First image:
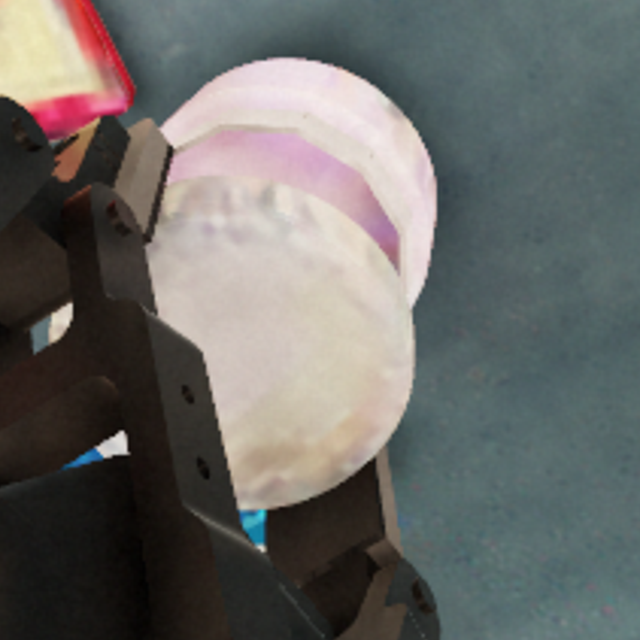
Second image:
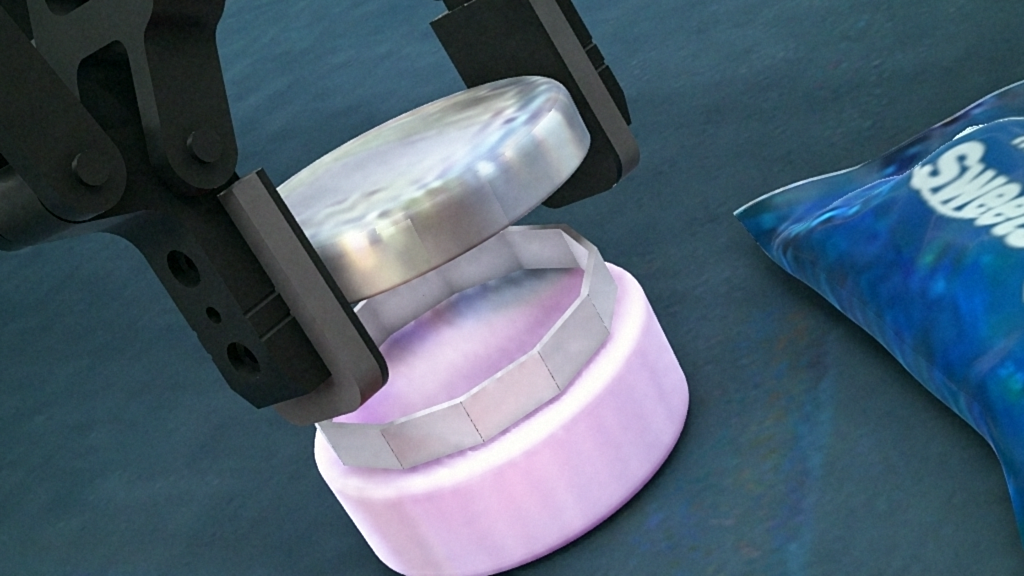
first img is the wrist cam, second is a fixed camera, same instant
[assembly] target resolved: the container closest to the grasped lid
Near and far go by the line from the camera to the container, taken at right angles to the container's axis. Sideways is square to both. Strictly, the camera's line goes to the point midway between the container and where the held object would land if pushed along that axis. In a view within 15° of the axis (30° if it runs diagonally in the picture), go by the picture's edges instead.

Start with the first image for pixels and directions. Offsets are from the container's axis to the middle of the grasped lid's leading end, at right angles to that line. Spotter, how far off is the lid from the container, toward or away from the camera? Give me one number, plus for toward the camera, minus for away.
-4.1 mm
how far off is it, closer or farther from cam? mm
farther, 4.1 mm
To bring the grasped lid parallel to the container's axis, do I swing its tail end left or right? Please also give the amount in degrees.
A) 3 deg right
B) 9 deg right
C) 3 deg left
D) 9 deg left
D
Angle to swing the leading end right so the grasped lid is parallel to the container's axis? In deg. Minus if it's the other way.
+9
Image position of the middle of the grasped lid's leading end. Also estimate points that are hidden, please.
(236, 331)
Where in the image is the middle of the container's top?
(266, 258)
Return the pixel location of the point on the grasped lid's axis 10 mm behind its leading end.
(227, 368)
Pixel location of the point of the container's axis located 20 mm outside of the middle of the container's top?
(235, 316)
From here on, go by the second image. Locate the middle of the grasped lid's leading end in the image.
(418, 221)
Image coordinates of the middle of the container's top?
(446, 322)
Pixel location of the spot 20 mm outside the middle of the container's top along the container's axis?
(389, 223)
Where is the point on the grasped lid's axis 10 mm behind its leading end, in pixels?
(390, 166)
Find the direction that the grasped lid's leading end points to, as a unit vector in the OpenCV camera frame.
[0.44, 0.85, 0.29]
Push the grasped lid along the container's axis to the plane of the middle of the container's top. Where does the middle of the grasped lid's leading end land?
(470, 310)
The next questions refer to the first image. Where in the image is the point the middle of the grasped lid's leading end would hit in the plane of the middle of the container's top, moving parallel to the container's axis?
(262, 277)
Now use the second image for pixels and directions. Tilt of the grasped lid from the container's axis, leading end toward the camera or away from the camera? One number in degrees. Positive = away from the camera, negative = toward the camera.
-8
